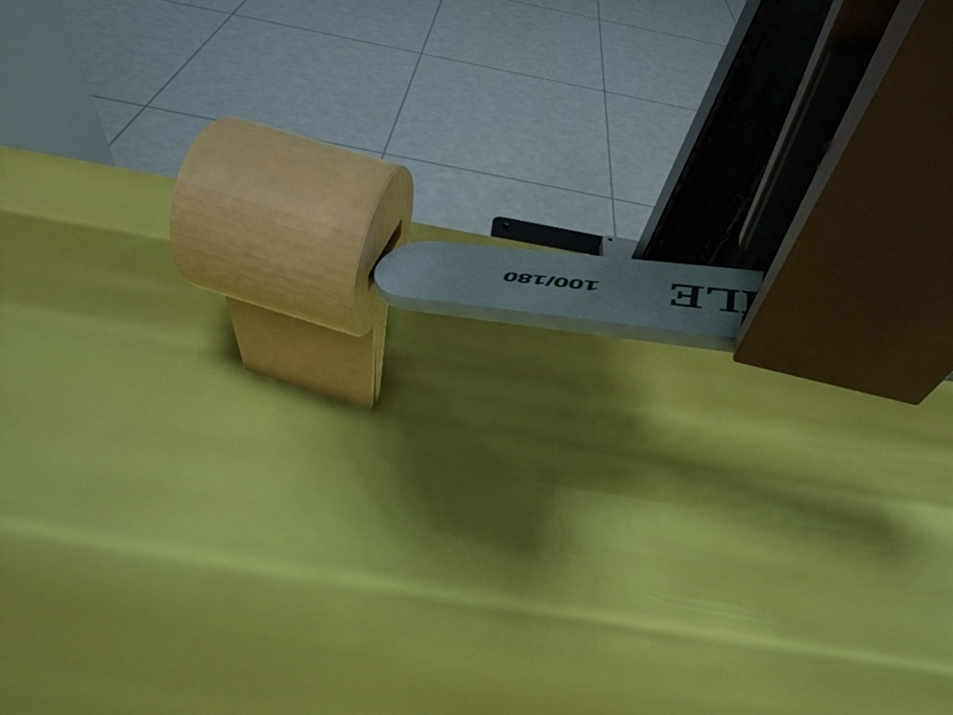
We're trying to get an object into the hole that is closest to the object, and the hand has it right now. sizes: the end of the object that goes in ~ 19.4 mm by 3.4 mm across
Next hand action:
Swing the object's rear end 9.7° toward the bottom of the picture and 13.5° to the far side, pivoting on its leading end. Move the object 0.4 cm toward the top of the picture and 1.1 cm to the far side. Then slide it straight in.
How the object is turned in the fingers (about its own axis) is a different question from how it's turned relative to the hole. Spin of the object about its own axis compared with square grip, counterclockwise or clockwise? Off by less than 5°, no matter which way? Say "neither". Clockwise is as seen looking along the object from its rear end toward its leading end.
neither
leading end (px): (379, 269)
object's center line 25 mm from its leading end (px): (493, 281)
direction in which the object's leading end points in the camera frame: [-0.94, -0.14, 0.30]
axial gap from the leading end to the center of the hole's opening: 0.2 cm
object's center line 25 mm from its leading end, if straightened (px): (493, 304)
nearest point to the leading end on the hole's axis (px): (395, 257)
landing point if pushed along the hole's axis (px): (368, 266)
